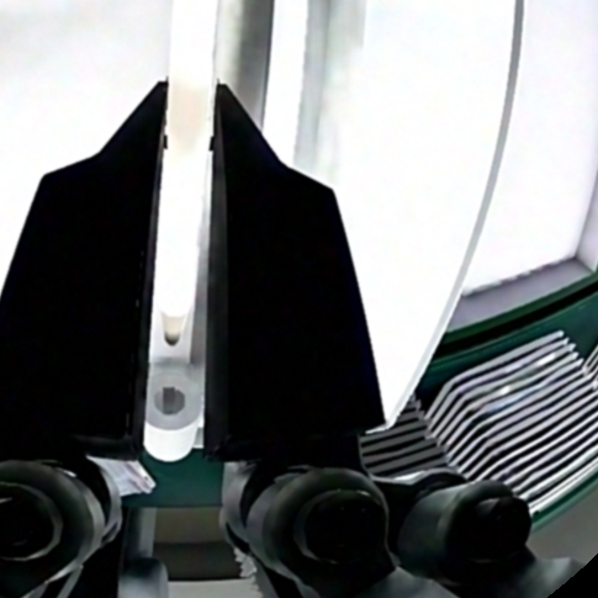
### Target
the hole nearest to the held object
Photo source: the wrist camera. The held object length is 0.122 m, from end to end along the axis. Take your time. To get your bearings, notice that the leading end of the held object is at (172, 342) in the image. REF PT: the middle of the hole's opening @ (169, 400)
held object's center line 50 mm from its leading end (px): (183, 166)
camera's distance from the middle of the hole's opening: 12.5 cm
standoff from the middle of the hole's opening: 22.2 mm
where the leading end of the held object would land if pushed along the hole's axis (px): (171, 374)

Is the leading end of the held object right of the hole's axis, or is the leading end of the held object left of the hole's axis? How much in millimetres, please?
right, 0.2 mm

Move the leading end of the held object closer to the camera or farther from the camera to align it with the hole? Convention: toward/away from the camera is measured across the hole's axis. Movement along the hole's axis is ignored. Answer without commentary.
closer

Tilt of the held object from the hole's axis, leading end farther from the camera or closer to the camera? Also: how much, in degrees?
closer, 15°

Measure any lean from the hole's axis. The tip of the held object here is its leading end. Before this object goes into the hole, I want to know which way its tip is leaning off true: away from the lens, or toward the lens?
Toward the lens

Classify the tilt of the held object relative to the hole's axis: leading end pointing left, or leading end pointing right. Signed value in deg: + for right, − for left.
-1

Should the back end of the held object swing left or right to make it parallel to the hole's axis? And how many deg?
left, 1°
